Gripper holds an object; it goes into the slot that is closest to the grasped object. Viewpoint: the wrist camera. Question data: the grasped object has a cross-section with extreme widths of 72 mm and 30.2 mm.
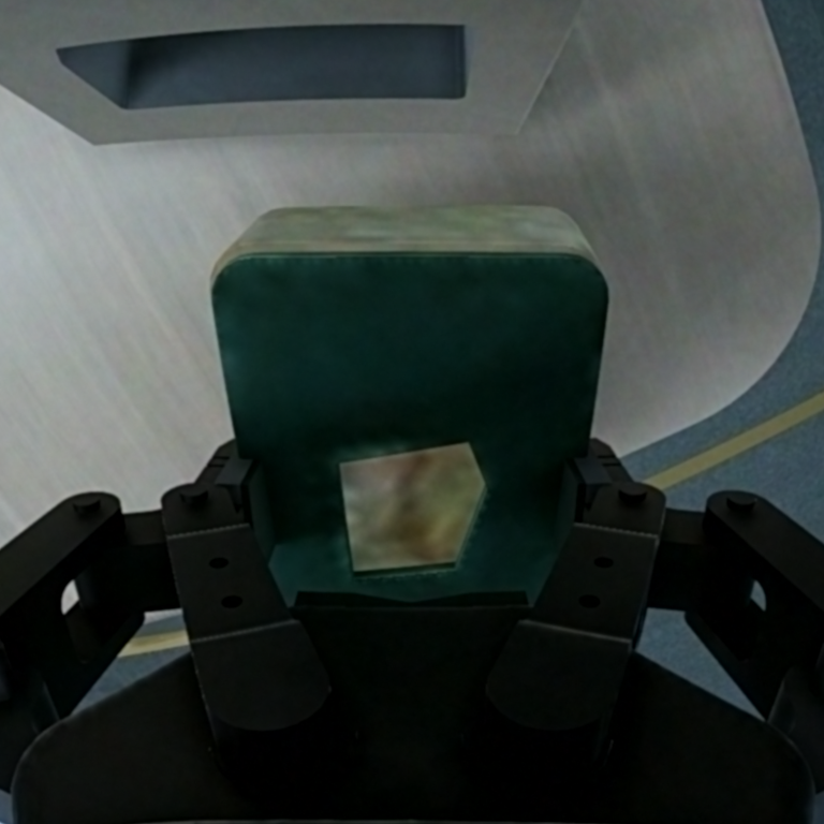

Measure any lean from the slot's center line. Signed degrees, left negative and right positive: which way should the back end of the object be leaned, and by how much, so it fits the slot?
-3.8°
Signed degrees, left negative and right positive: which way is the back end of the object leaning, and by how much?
+3.8°
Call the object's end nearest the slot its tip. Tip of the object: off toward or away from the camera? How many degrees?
Toward, 26.7°
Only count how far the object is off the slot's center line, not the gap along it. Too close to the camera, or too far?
Too far.
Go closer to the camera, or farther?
Closer.
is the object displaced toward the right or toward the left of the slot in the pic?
toward the right
